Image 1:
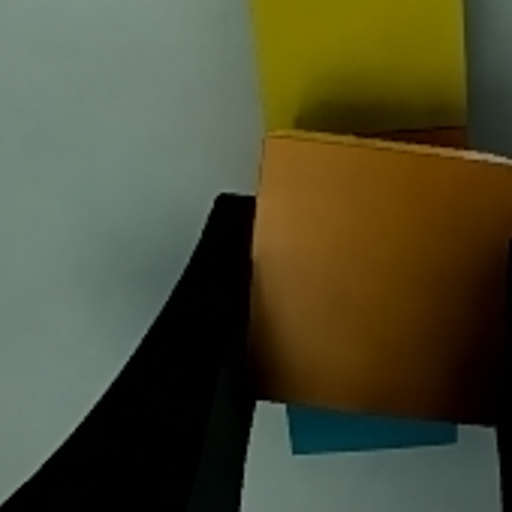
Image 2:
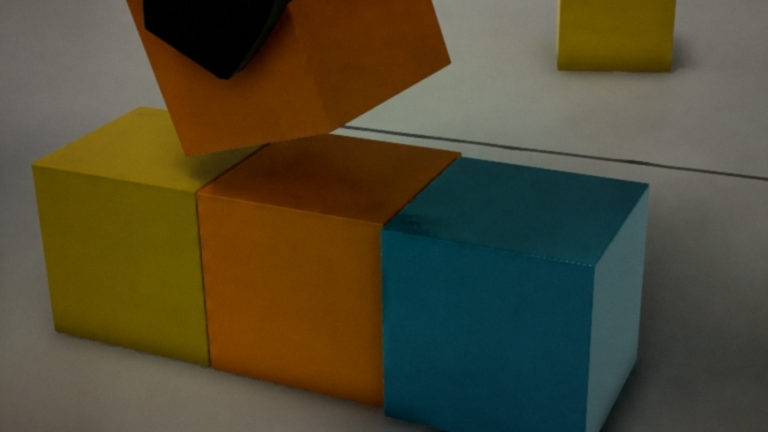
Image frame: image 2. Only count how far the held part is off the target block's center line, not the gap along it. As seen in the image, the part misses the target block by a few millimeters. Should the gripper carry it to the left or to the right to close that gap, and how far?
To the right, 2 mm

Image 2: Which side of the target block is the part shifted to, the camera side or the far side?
The far side, 1 mm.

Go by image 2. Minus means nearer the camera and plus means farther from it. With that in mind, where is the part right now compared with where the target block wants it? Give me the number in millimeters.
+1 mm

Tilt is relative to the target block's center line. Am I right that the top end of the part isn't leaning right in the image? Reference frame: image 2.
Yes

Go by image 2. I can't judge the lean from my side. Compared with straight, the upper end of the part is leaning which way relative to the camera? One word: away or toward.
away
